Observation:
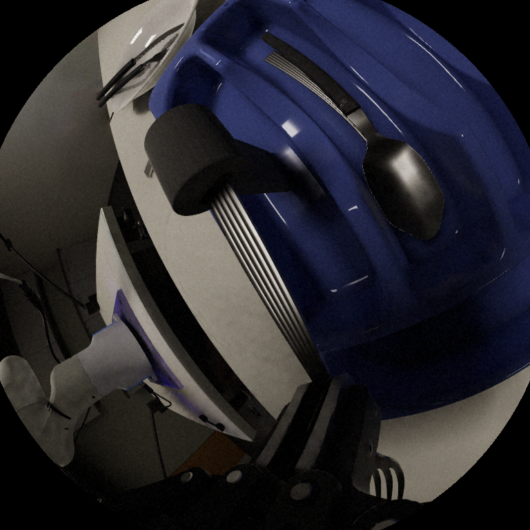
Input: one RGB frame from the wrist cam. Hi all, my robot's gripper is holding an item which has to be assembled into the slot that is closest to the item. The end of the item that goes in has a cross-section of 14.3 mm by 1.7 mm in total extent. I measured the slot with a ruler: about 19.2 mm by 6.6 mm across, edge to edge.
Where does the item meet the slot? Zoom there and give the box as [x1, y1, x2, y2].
[160, 120, 330, 290]
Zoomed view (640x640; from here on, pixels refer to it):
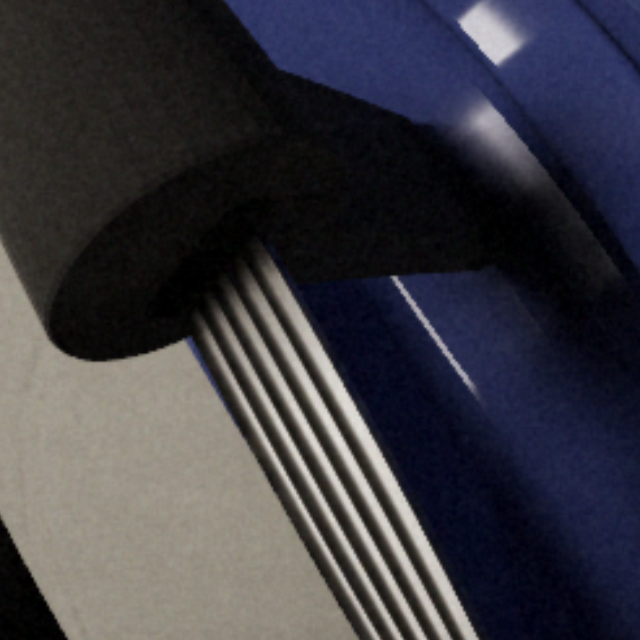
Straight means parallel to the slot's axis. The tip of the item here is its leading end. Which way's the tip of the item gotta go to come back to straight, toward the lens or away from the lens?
Toward
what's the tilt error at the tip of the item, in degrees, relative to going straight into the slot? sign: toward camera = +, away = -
-9°
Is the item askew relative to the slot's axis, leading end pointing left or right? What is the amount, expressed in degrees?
Right, 2 deg
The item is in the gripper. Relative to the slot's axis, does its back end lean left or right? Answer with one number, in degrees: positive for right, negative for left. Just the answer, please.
-2
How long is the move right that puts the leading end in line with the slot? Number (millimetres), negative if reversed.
0
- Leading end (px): (218, 273)
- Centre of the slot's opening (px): (204, 261)
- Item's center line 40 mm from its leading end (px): (411, 618)
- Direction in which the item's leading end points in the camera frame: [-0.49, -0.86, 0.15]
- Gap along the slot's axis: 2 mm
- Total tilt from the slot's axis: 9 deg
